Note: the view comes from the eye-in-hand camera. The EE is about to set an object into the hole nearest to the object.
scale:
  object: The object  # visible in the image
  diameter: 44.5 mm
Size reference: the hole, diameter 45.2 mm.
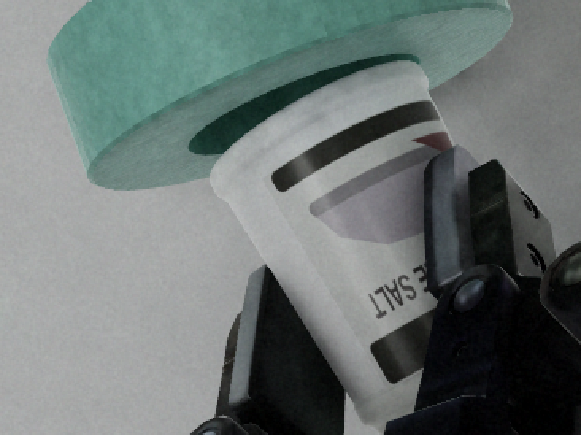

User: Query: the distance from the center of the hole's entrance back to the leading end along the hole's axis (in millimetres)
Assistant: 2.4

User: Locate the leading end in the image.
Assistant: (313, 120)

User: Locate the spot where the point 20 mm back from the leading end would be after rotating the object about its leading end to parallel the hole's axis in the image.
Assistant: (353, 221)

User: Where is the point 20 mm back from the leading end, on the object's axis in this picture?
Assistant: (365, 215)

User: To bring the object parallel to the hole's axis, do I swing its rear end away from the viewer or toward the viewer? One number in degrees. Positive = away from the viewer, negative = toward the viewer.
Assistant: 1.2

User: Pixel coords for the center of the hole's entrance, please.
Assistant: (305, 106)

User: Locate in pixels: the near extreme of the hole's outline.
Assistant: (295, 80)

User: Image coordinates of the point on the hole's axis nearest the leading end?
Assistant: (310, 118)

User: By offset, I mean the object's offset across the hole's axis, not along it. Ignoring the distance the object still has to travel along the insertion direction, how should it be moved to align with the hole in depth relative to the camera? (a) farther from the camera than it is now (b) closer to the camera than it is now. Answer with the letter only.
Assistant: b

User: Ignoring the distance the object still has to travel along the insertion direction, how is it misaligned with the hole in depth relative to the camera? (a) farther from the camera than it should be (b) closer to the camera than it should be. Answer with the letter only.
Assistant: a

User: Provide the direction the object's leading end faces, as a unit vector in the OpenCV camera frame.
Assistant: [-0.48, -0.87, 0.14]

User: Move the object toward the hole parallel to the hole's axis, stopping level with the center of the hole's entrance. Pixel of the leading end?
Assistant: (309, 108)

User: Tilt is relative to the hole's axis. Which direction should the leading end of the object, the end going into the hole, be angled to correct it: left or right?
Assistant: right

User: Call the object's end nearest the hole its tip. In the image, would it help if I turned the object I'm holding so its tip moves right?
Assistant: Yes
